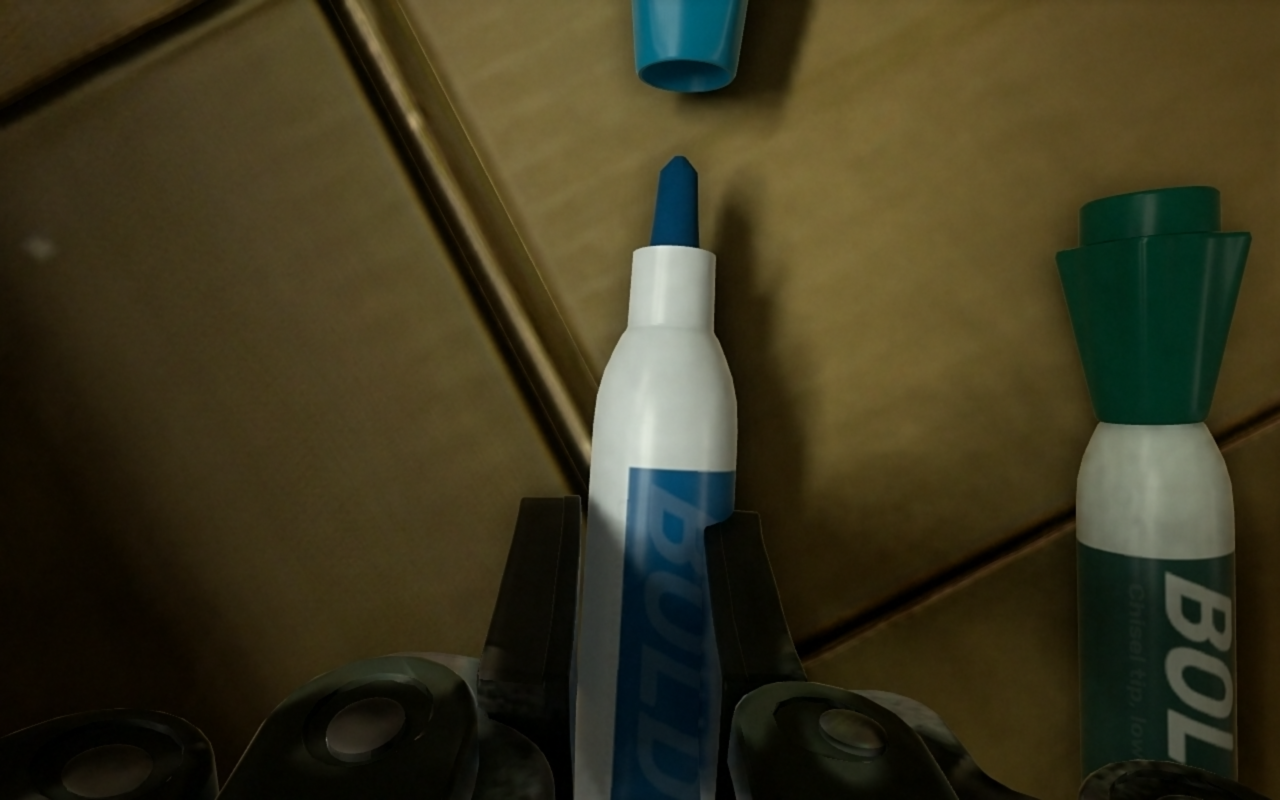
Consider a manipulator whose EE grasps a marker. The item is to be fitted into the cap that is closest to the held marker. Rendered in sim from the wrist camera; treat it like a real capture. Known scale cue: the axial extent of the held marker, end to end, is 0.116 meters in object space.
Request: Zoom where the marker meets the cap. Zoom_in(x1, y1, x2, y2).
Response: zoom_in(440, 0, 940, 500)
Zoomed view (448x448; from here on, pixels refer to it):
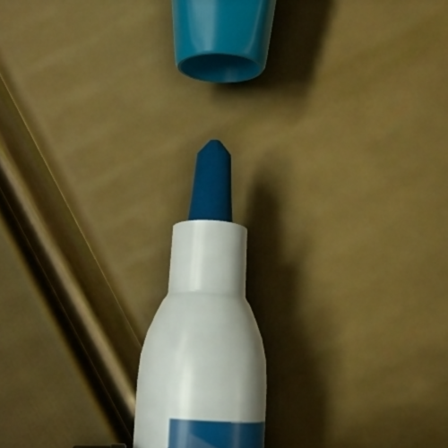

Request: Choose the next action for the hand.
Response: Swing the marker's tail end 6° further from the camera, pivoting on its leading end. Move the marker 2.3 mm further from the camera. Then push it straight in.

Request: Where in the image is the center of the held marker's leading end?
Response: x=214, y=141

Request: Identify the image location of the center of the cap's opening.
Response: x=220, y=68

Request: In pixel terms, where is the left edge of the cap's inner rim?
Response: x=180, y=67

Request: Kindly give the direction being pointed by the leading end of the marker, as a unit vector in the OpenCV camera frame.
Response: [0.05, -1.00, 0.03]

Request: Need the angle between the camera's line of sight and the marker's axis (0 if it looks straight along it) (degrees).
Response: 71°

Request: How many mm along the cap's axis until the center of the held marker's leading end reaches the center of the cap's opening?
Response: 10.4 mm

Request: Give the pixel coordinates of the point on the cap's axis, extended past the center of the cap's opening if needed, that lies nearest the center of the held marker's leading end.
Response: x=216, y=145

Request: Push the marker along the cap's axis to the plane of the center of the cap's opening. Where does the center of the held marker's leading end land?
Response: x=218, y=62

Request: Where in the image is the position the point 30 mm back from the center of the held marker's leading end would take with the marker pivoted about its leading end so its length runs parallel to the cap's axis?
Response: x=203, y=361

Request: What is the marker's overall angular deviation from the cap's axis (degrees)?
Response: 6°
